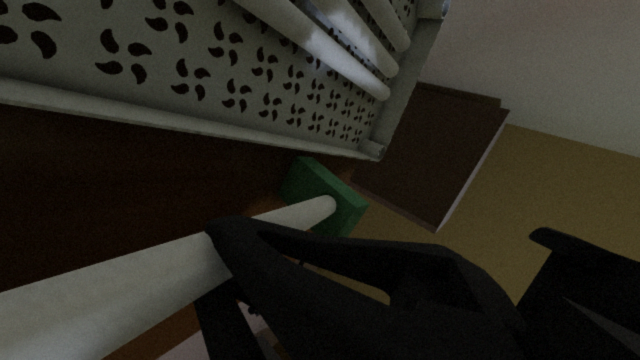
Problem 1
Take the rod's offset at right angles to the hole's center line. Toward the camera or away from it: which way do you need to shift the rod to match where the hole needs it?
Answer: Away

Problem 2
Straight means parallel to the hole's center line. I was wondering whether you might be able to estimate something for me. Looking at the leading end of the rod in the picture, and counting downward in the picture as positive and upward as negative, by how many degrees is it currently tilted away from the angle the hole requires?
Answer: -4°

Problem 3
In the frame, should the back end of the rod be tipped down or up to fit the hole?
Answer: up

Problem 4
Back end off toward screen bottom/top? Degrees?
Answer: Toward screen bottom, 4°

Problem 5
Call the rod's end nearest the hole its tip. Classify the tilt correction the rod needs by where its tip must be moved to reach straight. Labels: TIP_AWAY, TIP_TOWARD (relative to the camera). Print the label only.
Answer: TIP_TOWARD

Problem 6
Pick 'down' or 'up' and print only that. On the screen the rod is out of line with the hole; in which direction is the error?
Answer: down
